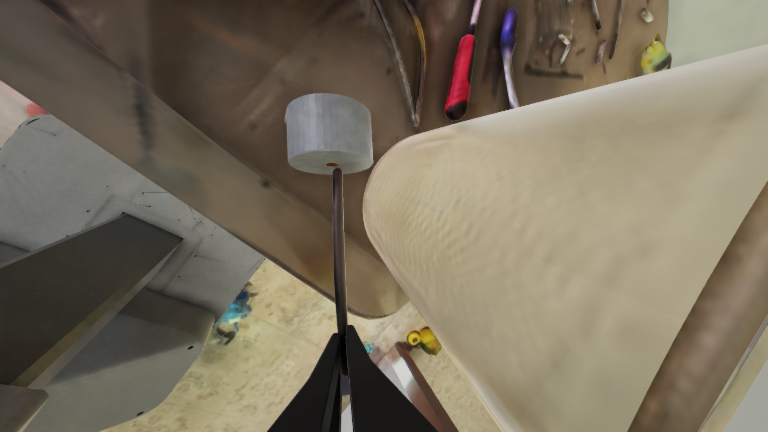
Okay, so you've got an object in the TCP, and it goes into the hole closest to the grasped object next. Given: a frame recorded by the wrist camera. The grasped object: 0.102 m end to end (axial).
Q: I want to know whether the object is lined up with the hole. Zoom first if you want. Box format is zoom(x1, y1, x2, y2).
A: zoom(290, 130, 390, 230)
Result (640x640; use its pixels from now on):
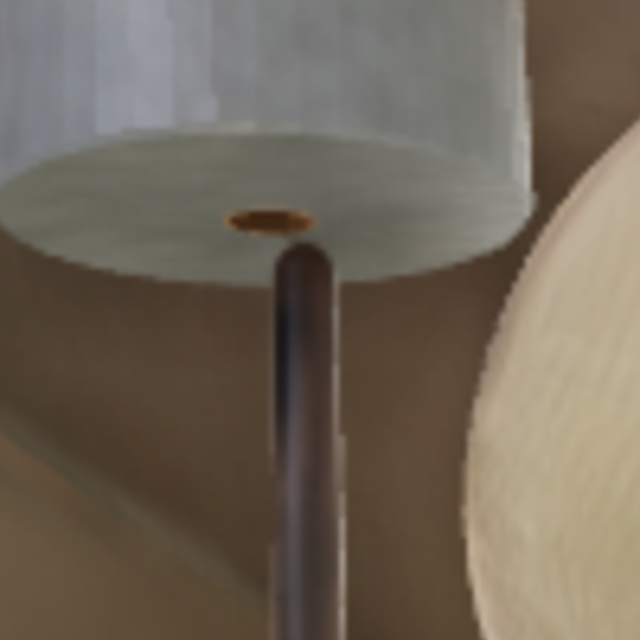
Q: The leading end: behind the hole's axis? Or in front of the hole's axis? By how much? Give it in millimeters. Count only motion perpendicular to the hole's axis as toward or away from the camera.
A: Behind, 2 mm
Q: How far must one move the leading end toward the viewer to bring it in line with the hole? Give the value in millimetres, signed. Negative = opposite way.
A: 2
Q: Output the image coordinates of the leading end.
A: (303, 243)
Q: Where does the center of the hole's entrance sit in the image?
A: (270, 222)
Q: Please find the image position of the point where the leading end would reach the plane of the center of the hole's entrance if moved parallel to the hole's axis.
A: (302, 231)
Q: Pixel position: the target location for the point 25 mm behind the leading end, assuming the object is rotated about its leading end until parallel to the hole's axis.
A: (316, 553)
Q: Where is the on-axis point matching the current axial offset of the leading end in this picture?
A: (271, 235)
